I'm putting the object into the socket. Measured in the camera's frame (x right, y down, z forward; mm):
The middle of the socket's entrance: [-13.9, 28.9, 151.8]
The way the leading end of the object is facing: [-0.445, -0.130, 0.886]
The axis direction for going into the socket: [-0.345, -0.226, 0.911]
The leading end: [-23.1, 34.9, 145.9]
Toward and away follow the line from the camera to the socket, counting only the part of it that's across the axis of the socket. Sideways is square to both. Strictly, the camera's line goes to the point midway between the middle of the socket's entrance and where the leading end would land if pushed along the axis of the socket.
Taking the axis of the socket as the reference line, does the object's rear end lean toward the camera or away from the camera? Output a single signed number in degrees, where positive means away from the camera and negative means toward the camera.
-2.0

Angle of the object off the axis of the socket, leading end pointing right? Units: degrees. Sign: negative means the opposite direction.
-7.8

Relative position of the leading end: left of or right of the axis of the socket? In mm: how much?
left, 12.0 mm
